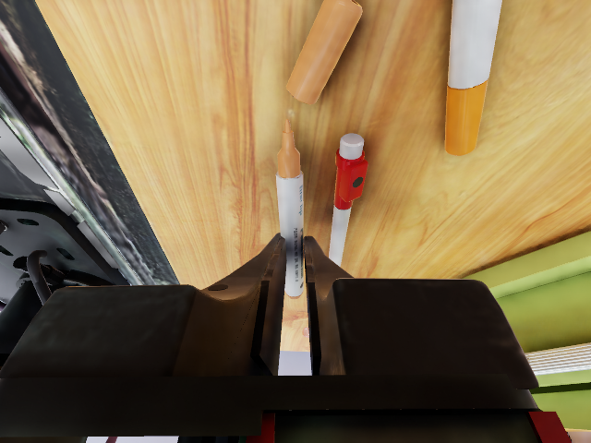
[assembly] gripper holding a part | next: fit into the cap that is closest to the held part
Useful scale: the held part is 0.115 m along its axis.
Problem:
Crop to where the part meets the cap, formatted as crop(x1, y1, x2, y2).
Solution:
crop(210, 80, 360, 230)
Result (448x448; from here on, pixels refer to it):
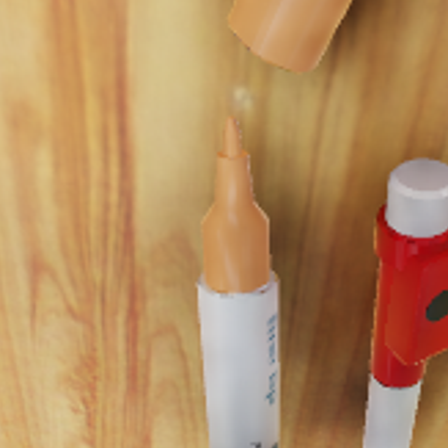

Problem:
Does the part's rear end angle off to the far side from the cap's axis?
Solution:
No

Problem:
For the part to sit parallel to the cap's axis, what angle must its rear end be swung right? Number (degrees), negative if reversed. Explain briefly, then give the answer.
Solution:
Leading end at (230, 116)
50 mm back along its center line: (242, 411)
If it were straight, that would be at (119, 352)
The difference has a component of 132.0 px right
At about 5.55 px/mm, that's 132.0 / 5.55 = 23.8 mm
Its rear end leans asin(23.8 / 50) = 28° that way, so its leading end points left
Answer: -28

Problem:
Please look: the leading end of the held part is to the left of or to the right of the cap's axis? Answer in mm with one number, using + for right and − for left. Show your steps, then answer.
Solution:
Leading end at (230, 116), cap at (271, 44)
Gap along the axis ≈ 10.8 mm
Pushed straight in, it lands at (265, 43)
Its miss has a component of 6.2 px left
Scale that way ≈ 8.02 px/mm
Offset = 6.2 / 8.02 = 0.8 mm
Answer: -0.8

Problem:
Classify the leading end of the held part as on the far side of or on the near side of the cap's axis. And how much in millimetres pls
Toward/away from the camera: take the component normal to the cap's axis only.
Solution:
Near side, 0.8 mm
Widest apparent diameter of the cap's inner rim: 87 px
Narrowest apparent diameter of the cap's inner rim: 32 px
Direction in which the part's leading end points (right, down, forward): [-0.02, -0.79, -0.61]
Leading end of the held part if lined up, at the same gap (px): (237, 117)
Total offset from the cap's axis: 1.1 mm
